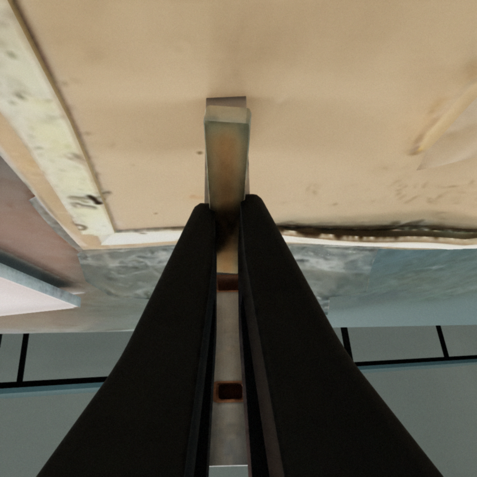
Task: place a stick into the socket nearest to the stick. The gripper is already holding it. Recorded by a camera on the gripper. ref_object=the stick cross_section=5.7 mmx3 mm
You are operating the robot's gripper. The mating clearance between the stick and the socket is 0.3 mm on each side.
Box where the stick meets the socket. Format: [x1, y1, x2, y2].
[140, 190, 290, 340]
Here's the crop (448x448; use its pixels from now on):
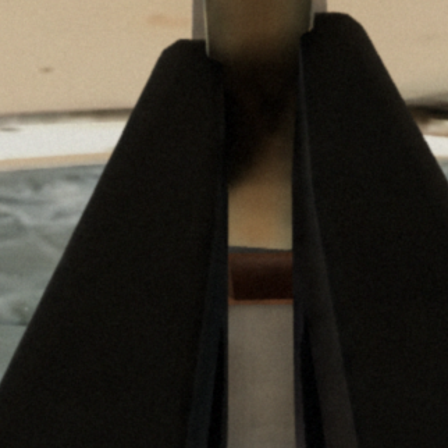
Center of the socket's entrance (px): (264,278)
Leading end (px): (258,232)
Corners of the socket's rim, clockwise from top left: (226,258), (301,256), (302,299), (226,300)
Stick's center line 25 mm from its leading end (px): (259,39)
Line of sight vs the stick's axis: 25°
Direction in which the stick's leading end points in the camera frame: [-0.03, 0.49, 0.87]
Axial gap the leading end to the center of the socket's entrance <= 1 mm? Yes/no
No
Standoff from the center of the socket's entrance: 11.9 mm
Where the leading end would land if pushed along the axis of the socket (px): (261,276)
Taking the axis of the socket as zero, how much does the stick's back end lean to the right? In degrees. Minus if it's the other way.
1
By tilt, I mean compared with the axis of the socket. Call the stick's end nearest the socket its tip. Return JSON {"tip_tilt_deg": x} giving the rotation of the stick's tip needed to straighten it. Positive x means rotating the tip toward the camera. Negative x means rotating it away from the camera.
{"tip_tilt_deg": -7}
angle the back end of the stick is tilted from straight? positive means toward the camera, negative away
-7°
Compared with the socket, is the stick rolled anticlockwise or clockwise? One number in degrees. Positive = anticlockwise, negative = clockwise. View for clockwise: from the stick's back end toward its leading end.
-5
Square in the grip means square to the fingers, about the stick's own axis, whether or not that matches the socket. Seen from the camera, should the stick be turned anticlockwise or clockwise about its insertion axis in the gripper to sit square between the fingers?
Anticlockwise
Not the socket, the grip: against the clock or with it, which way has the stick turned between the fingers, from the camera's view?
with
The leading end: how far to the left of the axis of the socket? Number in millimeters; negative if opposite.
0.3
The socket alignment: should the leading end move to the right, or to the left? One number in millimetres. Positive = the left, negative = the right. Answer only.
-0.3
